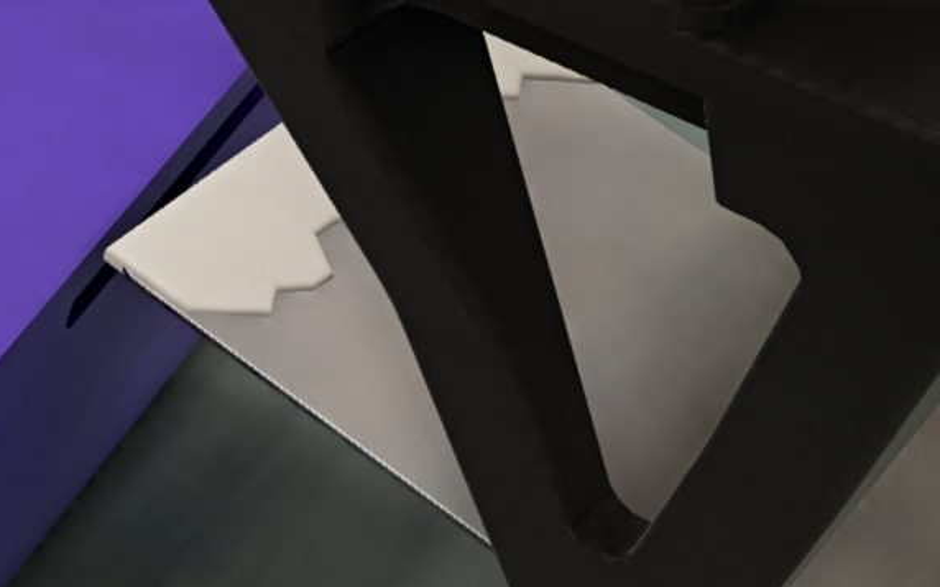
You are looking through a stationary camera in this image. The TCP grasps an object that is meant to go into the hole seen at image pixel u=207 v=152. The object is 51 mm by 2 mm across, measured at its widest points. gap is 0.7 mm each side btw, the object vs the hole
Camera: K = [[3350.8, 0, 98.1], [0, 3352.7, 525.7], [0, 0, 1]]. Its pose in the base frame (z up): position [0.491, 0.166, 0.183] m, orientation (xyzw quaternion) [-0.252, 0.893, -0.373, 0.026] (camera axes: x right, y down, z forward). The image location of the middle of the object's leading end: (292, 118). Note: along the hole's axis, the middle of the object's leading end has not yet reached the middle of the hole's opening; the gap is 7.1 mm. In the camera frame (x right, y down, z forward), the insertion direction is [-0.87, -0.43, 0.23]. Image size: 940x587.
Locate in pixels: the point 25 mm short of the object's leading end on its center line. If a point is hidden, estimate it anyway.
(518, 279)

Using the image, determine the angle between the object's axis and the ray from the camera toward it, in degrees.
69

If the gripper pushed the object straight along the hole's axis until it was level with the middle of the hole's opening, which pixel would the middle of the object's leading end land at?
(220, 85)

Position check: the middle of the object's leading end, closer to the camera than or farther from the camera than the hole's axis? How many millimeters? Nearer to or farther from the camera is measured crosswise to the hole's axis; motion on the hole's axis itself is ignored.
5.5 mm closer

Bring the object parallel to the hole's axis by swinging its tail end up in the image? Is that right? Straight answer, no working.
yes

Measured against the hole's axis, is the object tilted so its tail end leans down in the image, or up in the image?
down

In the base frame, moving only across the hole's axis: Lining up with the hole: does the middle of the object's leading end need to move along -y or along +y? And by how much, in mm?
0.5 mm -y

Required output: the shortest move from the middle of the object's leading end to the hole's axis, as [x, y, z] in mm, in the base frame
[0.0, -0.5, -8.0]

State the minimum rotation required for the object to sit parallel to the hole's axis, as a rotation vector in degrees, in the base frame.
[0, 3, 13]

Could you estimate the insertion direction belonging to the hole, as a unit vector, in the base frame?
[1.00, 0.00, 0.00]

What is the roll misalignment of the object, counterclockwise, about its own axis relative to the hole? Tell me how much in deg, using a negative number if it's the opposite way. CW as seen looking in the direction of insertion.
1

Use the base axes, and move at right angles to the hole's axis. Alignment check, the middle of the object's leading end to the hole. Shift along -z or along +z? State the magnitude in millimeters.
8.0 mm -z

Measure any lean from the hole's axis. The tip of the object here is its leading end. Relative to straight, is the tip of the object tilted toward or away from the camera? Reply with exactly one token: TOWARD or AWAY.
AWAY

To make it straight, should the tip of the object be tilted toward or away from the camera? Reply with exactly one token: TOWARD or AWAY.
TOWARD

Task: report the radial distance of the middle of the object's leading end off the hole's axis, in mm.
8.0
